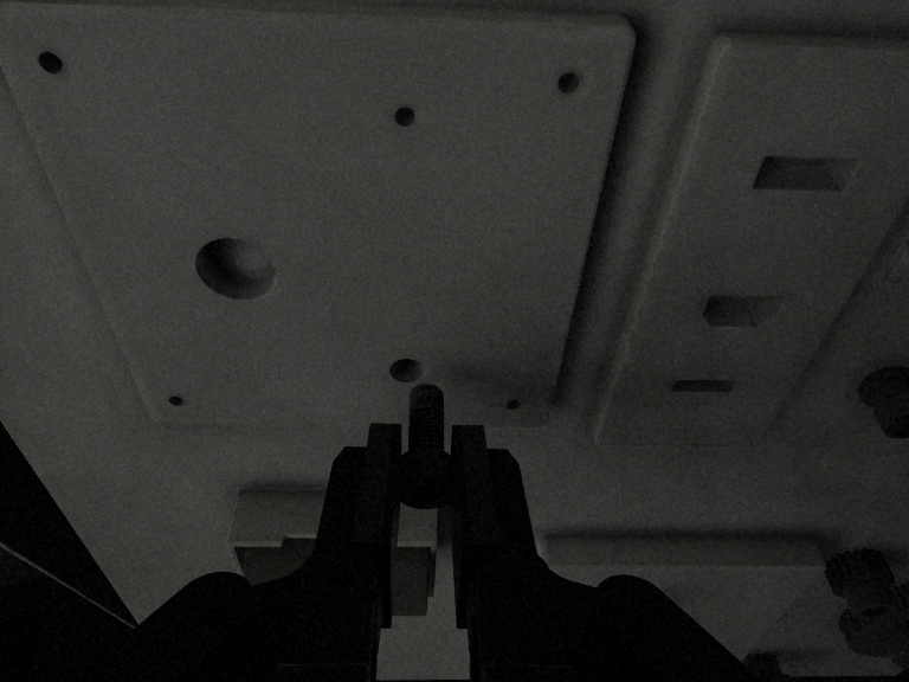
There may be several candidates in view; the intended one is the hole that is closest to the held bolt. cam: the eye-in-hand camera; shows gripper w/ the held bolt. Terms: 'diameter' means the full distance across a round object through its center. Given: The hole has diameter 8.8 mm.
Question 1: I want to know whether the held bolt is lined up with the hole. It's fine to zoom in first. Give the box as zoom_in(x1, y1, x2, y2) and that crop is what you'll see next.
zoom_in(320, 290, 530, 500)
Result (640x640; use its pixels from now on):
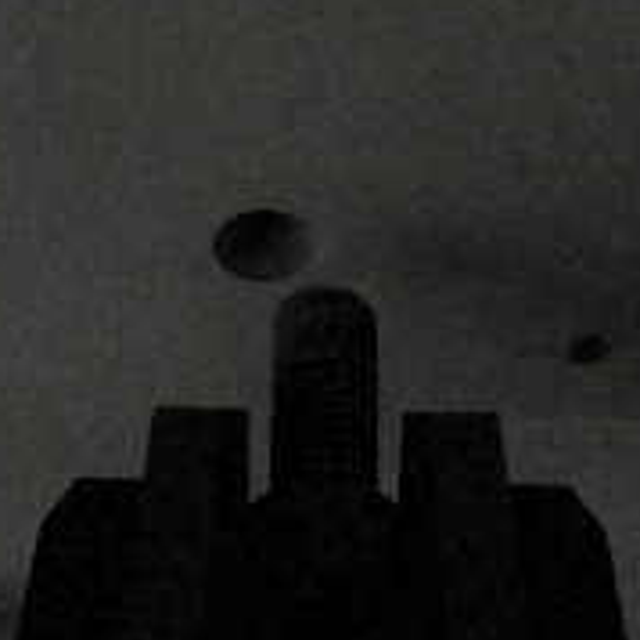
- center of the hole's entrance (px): (266, 248)
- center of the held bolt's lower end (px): (325, 317)
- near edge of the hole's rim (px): (266, 211)
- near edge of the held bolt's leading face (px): (327, 282)
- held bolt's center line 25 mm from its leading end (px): (322, 585)
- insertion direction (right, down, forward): [-0.02, -0.71, 0.71]
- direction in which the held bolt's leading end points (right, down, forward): [-0.02, -0.71, 0.71]
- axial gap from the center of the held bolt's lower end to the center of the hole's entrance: 10.5 mm
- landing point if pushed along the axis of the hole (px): (326, 221)
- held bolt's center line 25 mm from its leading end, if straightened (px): (324, 584)
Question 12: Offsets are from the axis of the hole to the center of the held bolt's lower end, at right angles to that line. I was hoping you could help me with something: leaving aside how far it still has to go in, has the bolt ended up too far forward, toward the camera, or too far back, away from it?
forward
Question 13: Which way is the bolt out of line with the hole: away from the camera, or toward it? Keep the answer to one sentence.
It is out of line toward the camera.
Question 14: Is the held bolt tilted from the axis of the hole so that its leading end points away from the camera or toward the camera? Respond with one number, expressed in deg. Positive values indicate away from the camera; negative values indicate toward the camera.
-0.1
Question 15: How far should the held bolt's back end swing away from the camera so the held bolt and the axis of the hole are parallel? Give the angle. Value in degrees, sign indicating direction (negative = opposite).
-0.1
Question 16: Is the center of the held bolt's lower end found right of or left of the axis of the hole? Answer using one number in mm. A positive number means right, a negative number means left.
5.0
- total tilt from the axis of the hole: 0.3 deg
